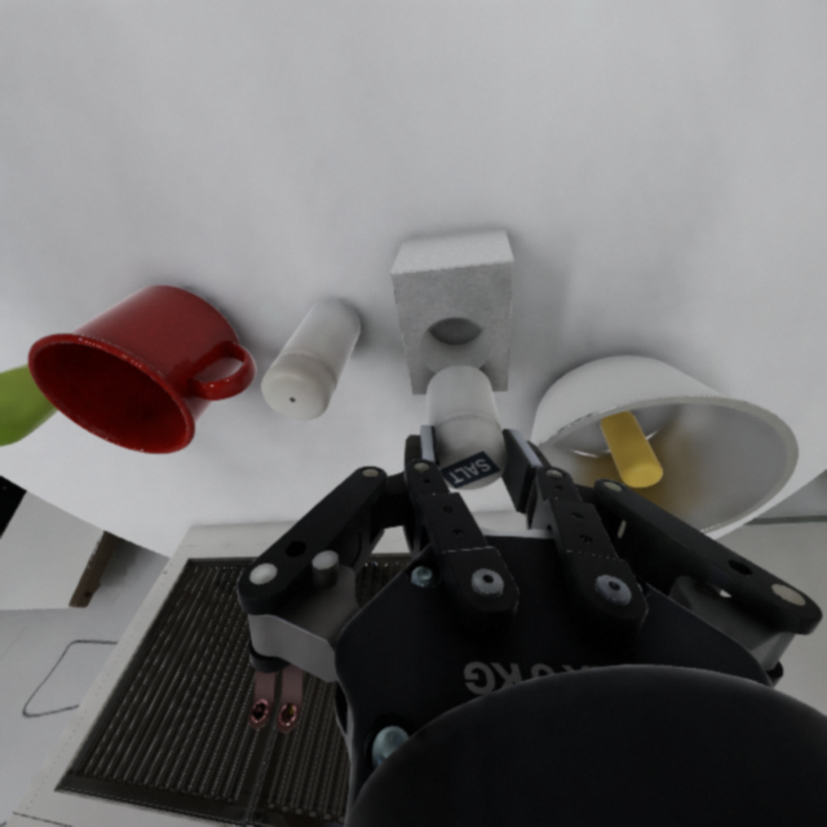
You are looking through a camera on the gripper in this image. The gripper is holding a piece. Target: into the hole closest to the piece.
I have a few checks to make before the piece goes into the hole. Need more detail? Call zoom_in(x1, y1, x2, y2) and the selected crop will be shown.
zoom_in(360, 270, 590, 500)
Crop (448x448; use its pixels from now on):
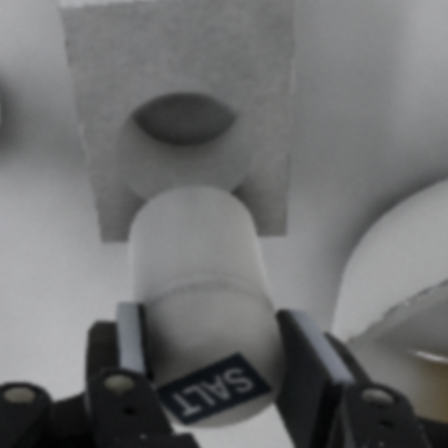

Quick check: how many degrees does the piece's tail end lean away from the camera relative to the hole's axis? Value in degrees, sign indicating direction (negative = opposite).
0

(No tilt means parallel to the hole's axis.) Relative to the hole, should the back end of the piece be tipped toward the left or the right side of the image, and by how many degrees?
Toward the left side, 5 degrees

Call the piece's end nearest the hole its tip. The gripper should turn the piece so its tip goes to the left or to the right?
So the tip goes to the right.

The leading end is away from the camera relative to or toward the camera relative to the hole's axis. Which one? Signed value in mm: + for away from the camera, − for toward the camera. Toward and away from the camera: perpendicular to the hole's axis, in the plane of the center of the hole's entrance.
+23

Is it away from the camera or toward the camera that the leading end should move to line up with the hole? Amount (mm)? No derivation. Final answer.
toward, 23 mm
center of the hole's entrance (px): (182, 154)
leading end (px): (190, 232)
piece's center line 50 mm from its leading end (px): (206, 358)
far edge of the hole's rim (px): (181, 209)
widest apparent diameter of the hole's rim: 137 px
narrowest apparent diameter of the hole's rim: 117 px
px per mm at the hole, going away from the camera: 3.0
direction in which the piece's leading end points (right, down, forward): [0.02, -0.67, 0.74]
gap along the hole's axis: 6 mm
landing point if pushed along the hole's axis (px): (191, 220)
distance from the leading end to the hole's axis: 23 mm
